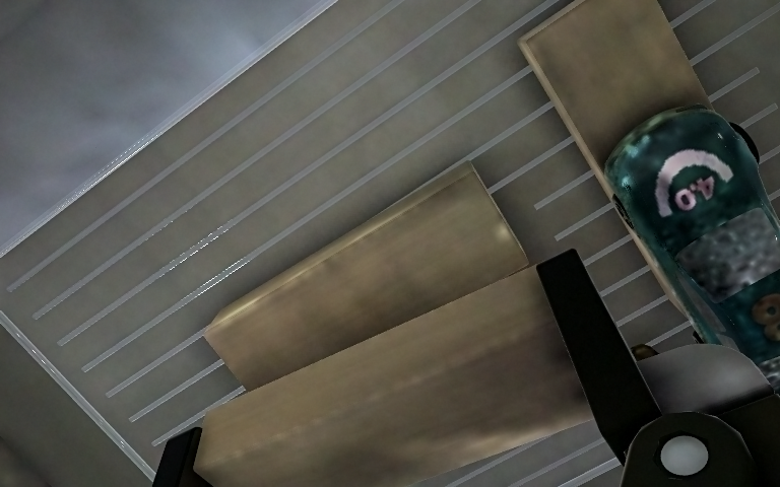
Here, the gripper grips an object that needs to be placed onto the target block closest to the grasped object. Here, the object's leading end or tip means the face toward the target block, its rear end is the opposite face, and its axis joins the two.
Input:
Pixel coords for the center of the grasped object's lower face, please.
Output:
(395, 380)
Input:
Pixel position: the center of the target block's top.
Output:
(359, 299)
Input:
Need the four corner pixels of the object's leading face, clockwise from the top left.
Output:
(205, 410), (549, 256), (600, 349), (278, 475)
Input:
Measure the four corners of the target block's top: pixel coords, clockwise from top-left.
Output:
(199, 331), (473, 169), (529, 264), (261, 411)
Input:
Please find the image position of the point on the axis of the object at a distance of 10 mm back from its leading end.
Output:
(396, 421)
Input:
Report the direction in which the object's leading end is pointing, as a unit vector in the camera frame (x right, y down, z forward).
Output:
[-0.01, -0.57, 0.82]
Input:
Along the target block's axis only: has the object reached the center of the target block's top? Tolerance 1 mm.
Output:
no
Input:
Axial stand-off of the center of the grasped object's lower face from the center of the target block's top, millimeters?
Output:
25.1 mm
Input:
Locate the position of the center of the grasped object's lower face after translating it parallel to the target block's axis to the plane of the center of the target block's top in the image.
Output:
(398, 325)
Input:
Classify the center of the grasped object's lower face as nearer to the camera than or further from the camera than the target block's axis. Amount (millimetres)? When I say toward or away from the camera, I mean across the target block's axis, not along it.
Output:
further, 5.5 mm
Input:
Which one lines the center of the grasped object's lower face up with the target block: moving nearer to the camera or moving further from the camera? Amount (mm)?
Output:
nearer, 5.5 mm
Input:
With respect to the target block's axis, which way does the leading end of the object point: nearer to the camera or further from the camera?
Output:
nearer
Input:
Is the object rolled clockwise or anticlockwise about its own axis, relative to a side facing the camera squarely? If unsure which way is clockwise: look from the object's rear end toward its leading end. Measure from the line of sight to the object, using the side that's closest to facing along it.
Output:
anticlockwise
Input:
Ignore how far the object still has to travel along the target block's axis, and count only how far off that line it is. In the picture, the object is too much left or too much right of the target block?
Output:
Too much right
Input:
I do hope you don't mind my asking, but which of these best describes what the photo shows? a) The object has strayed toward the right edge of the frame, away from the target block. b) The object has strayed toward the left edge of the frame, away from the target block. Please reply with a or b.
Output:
a
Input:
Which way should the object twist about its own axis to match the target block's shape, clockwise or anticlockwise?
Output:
anticlockwise
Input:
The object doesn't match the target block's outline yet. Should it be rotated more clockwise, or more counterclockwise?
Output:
It should be rotated more counterclockwise.
